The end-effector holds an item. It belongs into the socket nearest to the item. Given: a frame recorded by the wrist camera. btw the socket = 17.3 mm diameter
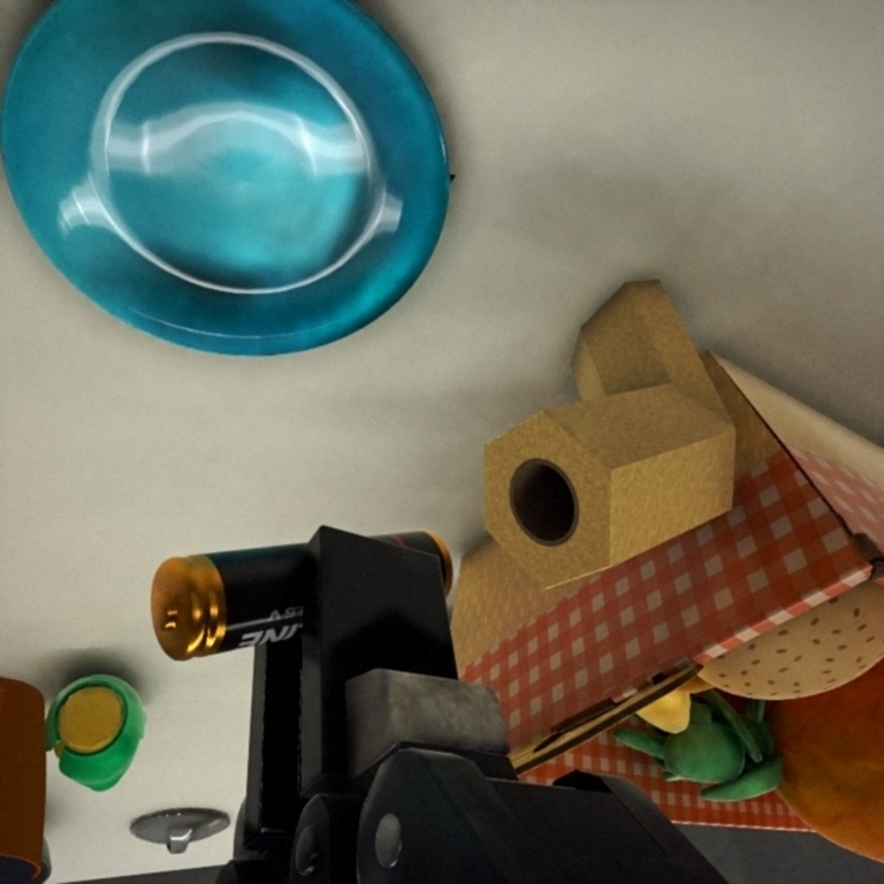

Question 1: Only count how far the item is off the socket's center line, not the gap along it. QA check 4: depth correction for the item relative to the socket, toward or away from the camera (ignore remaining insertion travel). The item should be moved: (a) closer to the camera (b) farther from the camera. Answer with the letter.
b

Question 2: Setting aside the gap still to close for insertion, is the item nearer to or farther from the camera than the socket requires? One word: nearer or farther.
nearer

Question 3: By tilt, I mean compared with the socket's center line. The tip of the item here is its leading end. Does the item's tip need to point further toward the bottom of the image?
No

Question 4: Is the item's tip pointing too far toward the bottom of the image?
Yes

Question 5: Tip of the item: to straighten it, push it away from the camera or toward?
Toward

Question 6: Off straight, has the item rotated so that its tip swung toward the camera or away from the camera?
Away from the camera

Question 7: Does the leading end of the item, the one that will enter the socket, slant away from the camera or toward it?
away

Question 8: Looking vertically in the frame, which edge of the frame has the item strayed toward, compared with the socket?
The bottom edge
